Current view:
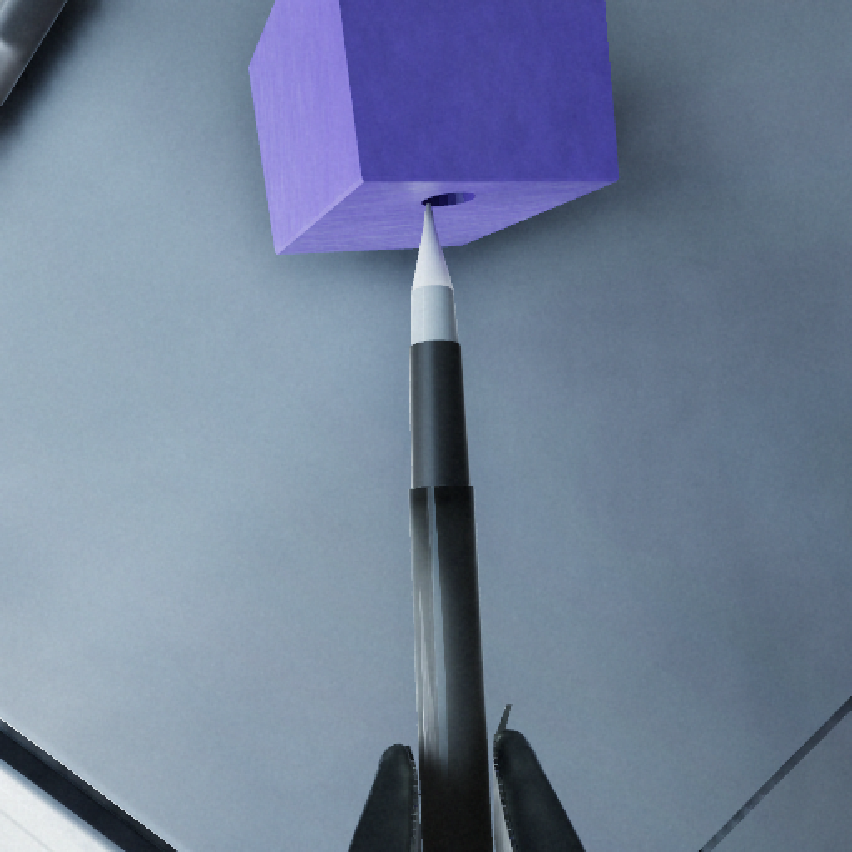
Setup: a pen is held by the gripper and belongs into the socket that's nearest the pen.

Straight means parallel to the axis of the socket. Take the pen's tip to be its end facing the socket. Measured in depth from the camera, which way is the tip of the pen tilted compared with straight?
Away from the camera
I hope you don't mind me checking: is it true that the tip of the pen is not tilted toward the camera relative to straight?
Yes
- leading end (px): [428, 204]
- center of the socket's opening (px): [448, 199]
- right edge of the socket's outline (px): [476, 196]
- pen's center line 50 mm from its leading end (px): [442, 514]
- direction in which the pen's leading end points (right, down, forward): [-0.04, -0.99, 0.16]
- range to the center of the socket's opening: 11.1 cm
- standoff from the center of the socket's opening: 0.3 mm
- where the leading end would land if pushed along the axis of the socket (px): [428, 202]
